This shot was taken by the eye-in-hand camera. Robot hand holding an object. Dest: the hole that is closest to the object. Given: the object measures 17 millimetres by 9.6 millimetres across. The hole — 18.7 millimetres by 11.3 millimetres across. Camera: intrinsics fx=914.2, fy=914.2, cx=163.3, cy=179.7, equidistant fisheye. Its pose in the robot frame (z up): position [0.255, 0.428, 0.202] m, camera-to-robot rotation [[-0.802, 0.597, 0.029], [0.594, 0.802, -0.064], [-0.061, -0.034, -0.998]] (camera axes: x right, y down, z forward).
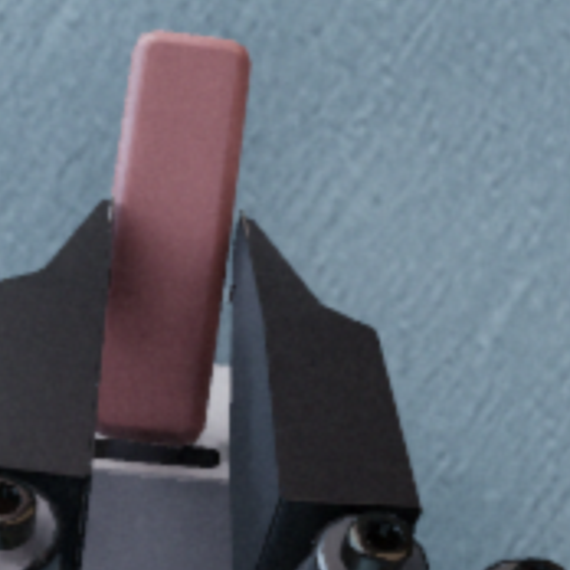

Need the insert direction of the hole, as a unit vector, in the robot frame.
[0.65, 0.76, 0.00]

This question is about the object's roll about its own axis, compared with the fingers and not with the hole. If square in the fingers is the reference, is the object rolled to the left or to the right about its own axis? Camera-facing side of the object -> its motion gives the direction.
Left

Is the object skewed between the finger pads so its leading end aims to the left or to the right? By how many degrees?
Left, 1 degree

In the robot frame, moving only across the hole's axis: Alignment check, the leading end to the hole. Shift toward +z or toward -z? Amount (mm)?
+z, 0.7 mm

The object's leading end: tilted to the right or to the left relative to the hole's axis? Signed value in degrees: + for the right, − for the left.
-3

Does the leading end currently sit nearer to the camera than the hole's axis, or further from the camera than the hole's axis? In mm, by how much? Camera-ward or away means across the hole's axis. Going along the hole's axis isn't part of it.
Further, 0.8 mm

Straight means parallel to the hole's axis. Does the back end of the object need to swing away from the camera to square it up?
No

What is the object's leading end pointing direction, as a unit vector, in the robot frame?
[0.69, 0.72, 0.12]
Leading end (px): [141, 439]
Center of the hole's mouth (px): [153, 452]
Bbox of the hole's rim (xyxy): [80, 436, 220, 469]
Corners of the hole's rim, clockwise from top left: [92, 436], [220, 448], [220, 469], [80, 457]
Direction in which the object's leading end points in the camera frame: [-0.13, 0.98, -0.14]
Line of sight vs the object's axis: 82 degrees
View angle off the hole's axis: 75 degrees
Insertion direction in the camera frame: [-0.07, 1.00, -0.03]
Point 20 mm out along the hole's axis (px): [163, 311]
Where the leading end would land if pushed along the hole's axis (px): [140, 450]
